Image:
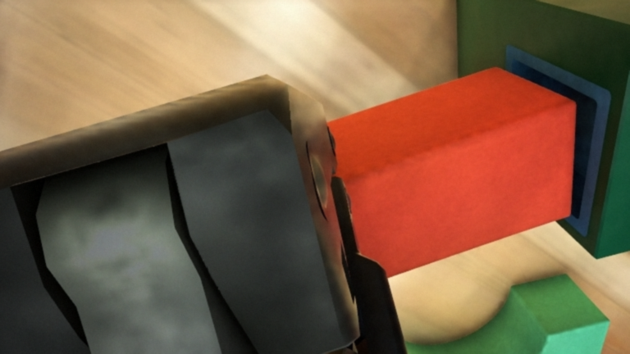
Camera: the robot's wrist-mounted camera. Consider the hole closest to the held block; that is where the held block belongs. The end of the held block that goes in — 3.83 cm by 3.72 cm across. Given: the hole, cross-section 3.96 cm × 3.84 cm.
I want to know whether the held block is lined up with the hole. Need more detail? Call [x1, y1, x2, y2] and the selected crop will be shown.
[280, 0, 630, 350]
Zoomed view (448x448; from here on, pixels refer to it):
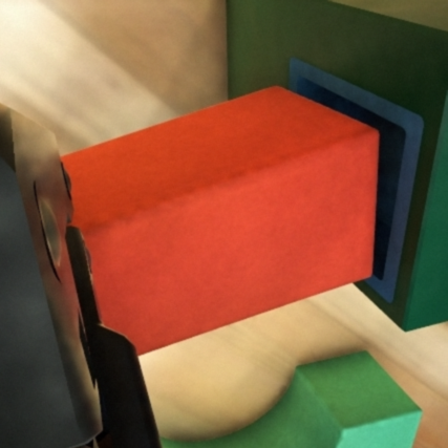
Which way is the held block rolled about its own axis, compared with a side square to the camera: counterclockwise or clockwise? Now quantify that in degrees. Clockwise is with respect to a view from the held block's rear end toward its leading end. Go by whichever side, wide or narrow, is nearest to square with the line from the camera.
Clockwise, 33°
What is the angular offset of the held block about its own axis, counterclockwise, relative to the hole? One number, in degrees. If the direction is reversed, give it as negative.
2
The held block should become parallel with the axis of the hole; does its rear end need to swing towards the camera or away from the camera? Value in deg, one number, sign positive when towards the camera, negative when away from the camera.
0
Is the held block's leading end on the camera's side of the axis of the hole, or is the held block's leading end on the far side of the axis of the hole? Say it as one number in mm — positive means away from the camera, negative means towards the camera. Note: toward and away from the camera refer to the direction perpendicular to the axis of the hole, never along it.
0
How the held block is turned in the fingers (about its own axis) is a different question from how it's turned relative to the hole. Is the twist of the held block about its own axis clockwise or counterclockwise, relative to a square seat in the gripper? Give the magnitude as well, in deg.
Counterclockwise, 2°
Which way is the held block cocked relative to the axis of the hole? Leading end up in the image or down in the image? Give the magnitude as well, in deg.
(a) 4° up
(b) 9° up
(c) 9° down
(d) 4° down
a
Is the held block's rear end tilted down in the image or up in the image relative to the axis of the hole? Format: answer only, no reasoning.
Down
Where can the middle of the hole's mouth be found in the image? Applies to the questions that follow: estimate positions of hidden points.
(337,173)
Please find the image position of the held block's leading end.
(324,175)
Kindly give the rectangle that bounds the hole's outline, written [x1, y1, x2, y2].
[291, 74, 407, 283]
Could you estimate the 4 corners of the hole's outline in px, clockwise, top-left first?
(297,74), (407,128), (382,283), (291,203)
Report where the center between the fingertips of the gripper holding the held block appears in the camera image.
(33,239)
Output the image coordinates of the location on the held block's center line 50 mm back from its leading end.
(128,238)
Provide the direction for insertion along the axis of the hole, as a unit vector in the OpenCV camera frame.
[0.97, -0.24, 0.03]
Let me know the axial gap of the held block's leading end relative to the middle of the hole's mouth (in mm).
3 mm
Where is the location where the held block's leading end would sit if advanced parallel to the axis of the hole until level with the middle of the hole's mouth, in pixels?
(337,171)
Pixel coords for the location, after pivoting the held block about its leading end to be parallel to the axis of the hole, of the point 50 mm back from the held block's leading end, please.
(124,224)
